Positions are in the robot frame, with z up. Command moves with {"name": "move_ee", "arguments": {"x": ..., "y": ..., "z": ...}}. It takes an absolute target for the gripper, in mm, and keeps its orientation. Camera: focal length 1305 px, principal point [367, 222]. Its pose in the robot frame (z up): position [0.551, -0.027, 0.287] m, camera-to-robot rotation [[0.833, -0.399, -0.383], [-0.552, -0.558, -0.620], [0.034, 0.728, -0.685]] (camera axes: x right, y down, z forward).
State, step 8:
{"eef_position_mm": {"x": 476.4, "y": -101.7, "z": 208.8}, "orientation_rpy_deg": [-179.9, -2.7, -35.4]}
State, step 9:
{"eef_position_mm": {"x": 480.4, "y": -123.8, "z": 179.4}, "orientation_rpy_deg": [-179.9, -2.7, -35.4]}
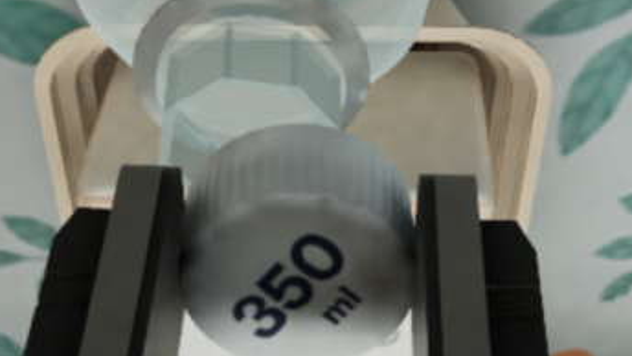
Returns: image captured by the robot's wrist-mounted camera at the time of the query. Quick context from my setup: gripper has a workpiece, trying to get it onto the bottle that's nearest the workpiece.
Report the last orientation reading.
[-179.9, -2.7, -35.4]
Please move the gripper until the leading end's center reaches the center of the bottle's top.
{"name": "move_ee", "arguments": {"x": 479.2, "y": -114.5, "z": 174.0}}
